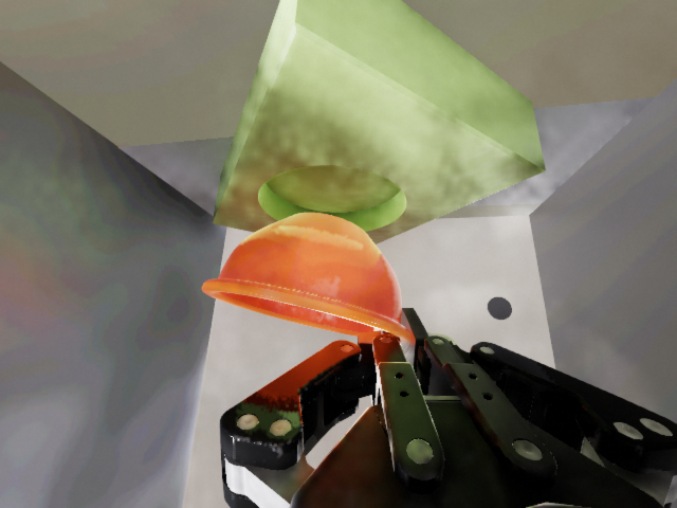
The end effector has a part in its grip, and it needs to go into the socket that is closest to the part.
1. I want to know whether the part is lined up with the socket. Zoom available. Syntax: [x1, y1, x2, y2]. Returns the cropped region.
[190, 130, 430, 370]
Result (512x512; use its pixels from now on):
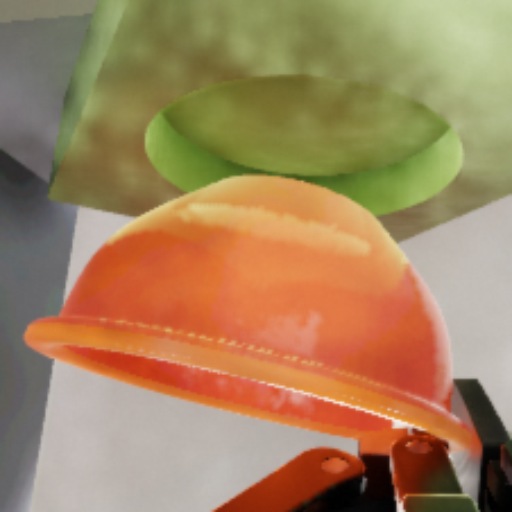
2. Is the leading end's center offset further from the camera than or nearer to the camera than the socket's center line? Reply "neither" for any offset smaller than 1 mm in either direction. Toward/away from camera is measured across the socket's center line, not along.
further
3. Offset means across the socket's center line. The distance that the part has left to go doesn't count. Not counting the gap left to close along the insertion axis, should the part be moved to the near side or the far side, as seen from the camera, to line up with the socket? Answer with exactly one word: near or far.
near
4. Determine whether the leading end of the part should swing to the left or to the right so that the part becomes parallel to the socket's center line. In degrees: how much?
10.8° left
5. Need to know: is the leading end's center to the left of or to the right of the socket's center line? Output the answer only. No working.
left
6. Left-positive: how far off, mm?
1.5 mm
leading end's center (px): (296, 217)
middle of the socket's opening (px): (304, 165)
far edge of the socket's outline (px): (301, 220)
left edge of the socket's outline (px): (148, 157)
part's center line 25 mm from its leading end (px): (274, 301)
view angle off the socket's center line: 63.9°
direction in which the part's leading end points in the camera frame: [0.22, -0.92, 0.32]
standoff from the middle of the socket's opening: 8.8 mm
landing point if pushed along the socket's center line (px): (297, 188)
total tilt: 10.9°
